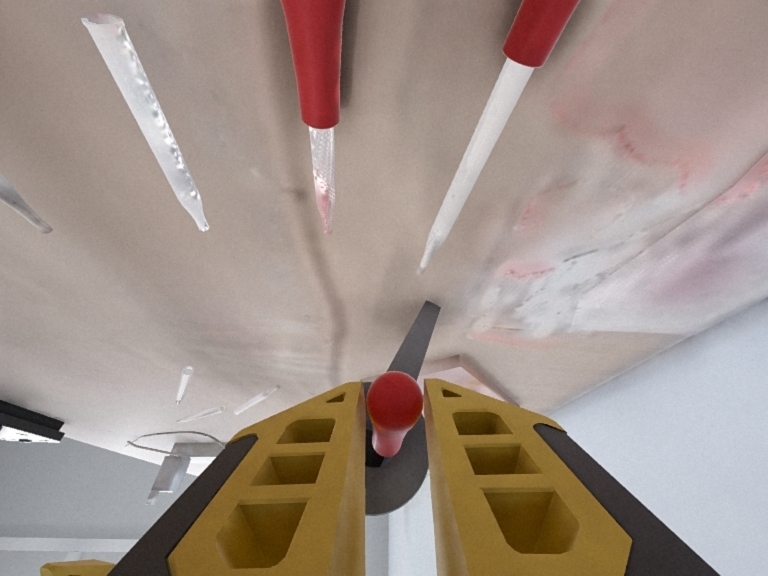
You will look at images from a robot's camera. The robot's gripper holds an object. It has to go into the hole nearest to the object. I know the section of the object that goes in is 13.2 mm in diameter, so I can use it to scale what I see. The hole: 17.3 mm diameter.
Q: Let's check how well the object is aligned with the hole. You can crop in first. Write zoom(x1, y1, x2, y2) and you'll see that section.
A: zoom(330, 360, 460, 490)
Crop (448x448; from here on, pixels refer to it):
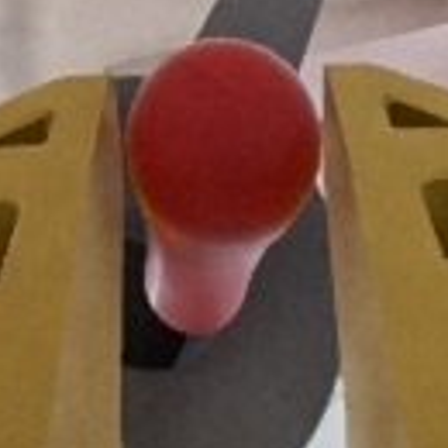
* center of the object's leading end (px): [195, 279]
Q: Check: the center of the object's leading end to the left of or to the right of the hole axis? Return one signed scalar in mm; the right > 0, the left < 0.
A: 3.8
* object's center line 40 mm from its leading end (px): [232, 99]
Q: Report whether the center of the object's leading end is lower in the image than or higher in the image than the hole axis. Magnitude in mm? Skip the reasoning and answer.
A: lower, 1.2 mm
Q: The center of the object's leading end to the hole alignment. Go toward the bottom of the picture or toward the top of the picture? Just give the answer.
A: up
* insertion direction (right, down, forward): [-0.19, 0.61, 0.77]
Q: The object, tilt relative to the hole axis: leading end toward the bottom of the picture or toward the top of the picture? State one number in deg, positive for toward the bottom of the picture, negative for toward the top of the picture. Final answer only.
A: 7
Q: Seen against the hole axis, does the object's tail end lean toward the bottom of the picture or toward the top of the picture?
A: up
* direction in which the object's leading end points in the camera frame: [-0.06, 0.71, 0.70]
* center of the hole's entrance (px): [151, 275]
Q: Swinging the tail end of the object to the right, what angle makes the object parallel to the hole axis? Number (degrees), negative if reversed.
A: 7
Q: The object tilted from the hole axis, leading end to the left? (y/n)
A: no
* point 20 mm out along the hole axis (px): [186, 231]
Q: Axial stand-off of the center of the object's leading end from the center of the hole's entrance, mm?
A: Hard to tell from nearly end-on: roughly 0 to 11 mm. A side view would settle it.
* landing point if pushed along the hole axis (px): [186, 289]
